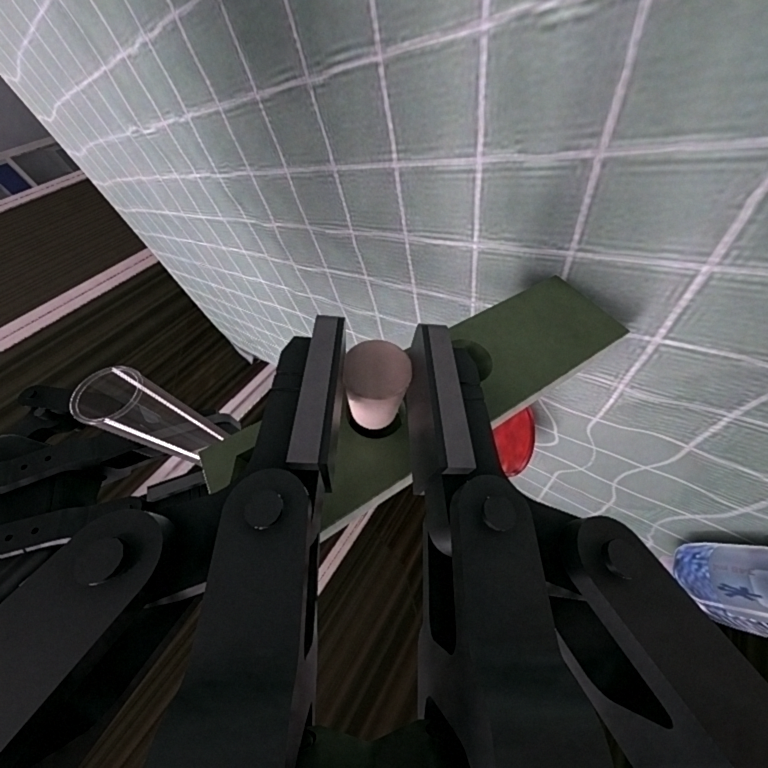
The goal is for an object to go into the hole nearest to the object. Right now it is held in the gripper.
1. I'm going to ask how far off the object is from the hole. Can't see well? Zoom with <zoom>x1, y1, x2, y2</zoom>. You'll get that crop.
<zoom>340, 330, 480, 470</zoom>
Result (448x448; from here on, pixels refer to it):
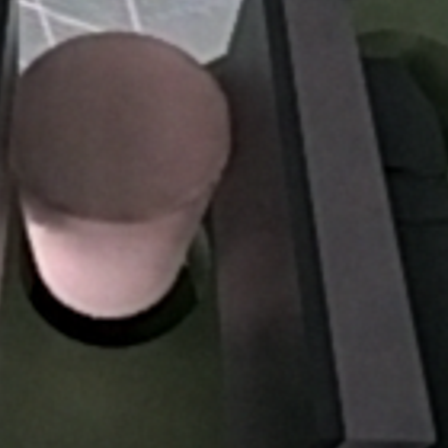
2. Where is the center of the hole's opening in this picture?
(114, 255)
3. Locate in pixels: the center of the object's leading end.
(109, 250)
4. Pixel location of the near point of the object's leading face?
(109, 319)
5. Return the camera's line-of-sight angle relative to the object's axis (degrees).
24
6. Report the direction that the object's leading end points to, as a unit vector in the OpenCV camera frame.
[-0.06, 0.49, 0.87]
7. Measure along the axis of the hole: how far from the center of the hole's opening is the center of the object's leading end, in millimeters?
5.3 mm
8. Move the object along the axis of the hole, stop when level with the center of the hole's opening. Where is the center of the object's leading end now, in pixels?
(109, 269)
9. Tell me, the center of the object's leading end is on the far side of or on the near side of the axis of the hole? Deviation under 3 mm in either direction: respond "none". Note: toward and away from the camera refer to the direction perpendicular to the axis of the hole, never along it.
none
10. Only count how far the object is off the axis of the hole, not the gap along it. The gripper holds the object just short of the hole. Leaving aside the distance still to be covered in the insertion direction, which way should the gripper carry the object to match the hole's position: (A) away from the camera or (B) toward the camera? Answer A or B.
A
